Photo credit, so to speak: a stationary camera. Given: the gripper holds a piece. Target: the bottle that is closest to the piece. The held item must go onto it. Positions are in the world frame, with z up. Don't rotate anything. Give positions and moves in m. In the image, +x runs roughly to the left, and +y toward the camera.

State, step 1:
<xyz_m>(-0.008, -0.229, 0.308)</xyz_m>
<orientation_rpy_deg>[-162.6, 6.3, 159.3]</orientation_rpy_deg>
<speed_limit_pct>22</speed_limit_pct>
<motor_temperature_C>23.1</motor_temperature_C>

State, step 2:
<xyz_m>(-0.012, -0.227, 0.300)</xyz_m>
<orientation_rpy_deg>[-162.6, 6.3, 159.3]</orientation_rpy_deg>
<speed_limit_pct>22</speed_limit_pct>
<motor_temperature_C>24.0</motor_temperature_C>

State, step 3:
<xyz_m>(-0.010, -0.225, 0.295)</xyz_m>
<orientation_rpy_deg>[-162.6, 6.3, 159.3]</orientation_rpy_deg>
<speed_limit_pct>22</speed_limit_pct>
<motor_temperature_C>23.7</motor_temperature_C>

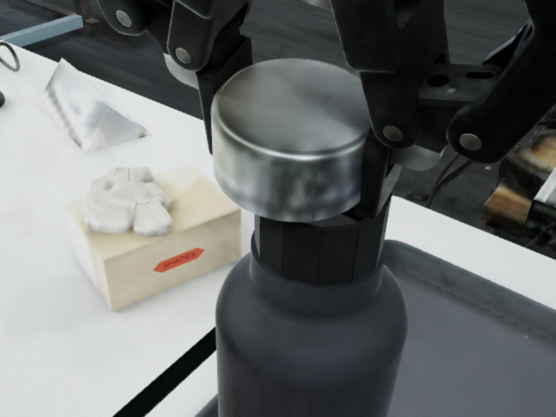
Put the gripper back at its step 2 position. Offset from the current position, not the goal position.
(-0.002, -0.002, 0.005)
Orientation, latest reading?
[-162.6, 6.3, 159.3]
